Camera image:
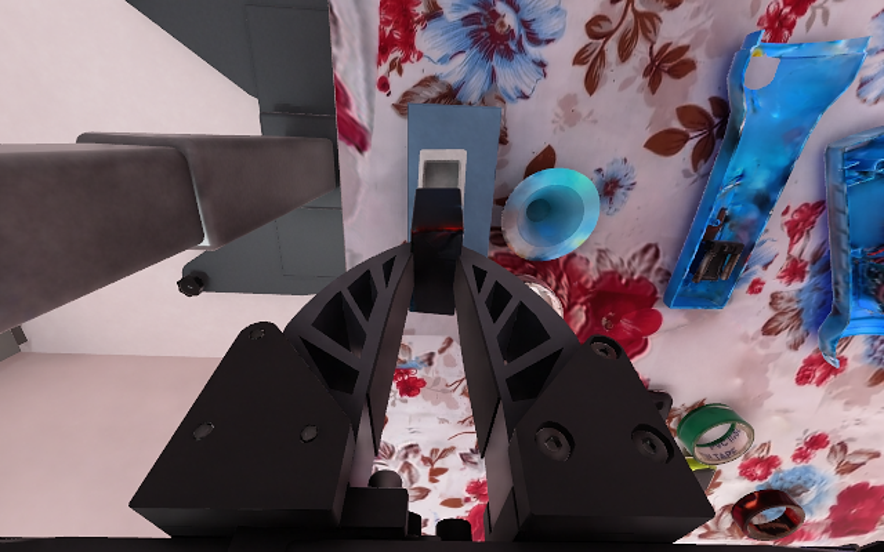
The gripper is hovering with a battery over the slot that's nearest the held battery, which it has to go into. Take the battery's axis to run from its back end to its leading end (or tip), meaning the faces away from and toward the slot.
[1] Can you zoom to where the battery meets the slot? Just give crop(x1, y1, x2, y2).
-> crop(310, 90, 530, 310)
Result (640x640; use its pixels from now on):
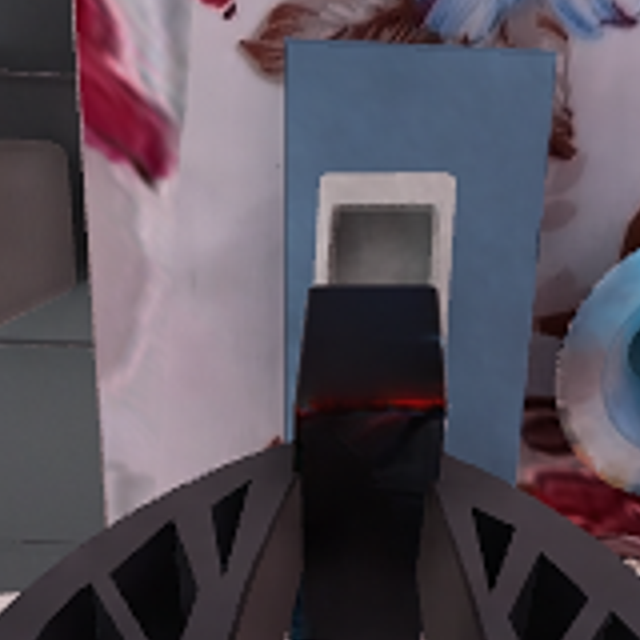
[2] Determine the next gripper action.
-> Tilt the battery's back end 22° up in the image, pivoting on its leading end. Move the battery 3 mm right and 4 mm up in the image. Then push it straight in.
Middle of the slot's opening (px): [375, 336]
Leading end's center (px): [362, 417]
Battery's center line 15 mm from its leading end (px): [360, 486]
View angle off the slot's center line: 10°
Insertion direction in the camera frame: [-0.02, -0.38, 0.92]
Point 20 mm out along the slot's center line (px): [377, 359]
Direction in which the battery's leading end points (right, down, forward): [0.00, -0.69, 0.72]
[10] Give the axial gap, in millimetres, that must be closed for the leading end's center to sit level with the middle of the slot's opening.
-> Hard to tell from nearly end-on: roughly 32 to 51 mm. A look from the side would help.
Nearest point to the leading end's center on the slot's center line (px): [380, 388]
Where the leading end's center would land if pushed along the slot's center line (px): [361, 359]
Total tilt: 22°
